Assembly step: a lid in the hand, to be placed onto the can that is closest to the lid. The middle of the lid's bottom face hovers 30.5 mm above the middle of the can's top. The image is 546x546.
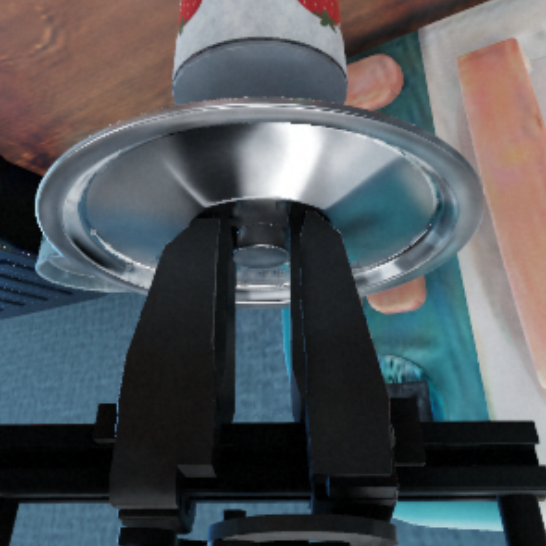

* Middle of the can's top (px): (260, 99)
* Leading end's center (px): (261, 219)
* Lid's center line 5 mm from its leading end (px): (261, 239)
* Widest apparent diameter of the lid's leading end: 373 px
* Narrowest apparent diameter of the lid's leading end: 176 px
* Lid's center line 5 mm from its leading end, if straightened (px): (261, 240)
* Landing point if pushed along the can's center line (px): (260, 107)
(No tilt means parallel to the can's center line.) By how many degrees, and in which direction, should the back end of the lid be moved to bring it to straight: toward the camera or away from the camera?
6°, away from the camera
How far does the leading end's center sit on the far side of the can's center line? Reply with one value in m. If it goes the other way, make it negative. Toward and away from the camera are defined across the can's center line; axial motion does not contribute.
+0.004
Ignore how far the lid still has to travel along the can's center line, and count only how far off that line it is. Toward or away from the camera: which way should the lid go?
Toward the camera
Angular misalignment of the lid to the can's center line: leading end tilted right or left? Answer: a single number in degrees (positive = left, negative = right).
0
